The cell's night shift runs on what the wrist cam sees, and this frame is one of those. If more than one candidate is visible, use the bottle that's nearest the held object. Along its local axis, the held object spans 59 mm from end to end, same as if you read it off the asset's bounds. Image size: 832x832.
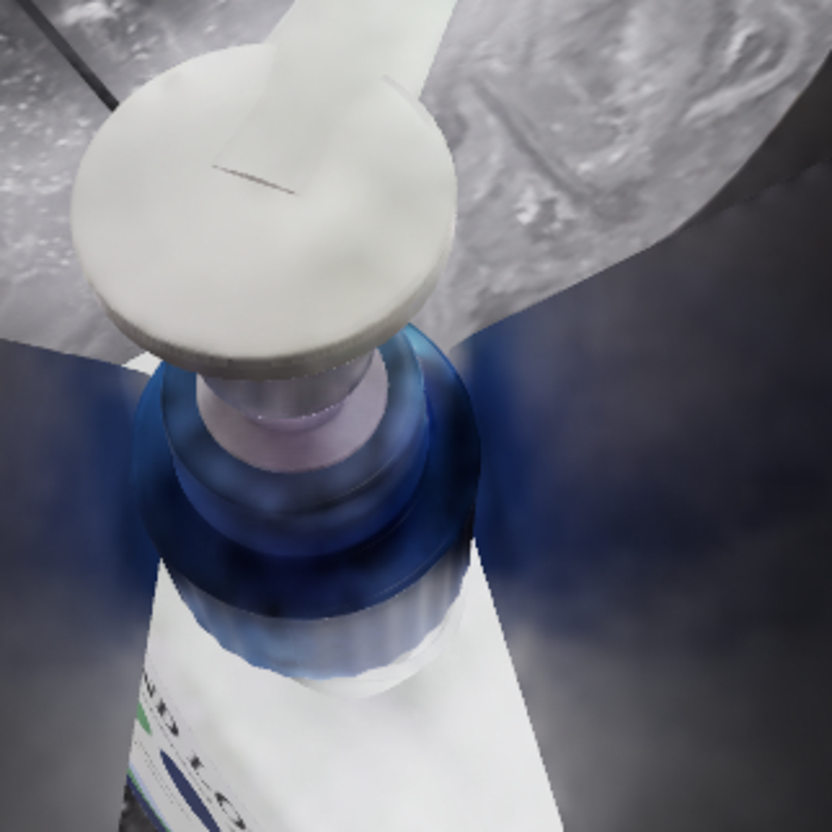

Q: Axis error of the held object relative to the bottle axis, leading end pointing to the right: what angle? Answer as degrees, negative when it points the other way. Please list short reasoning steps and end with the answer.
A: Leading end at (315, 523)
50 mm back along its center line: (270, 247)
If it were straight, that would be at (485, 291)
The difference has a component of 201.7 px to the left
At about 15.55 px/mm, that's 201.7 / 15.55 = 13.0 mm
Its tail end leans asin(13.0 / 50) = 15° that way, so its leading end points to the right
=> 15
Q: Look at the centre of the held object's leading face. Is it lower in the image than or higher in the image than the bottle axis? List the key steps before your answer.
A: Leading end at (315, 523), bottle at (363, 566)
Gap along the axis ≈ 28.0 mm
Pushed straight on, it lands at (267, 590)
Its miss has a component of 26.0 px toward the bottom of the picture
Scale that way ≈ 8.4 px/mm
Offset = 26.0 / 8.4 = 3.1 mm
=> Lower
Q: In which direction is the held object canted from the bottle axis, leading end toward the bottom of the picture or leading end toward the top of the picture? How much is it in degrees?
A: Down, 4 deg
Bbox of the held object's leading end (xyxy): [165, 387, 472, 681]
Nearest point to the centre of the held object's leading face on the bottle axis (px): (430, 496)
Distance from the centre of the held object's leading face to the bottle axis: 12.5 mm
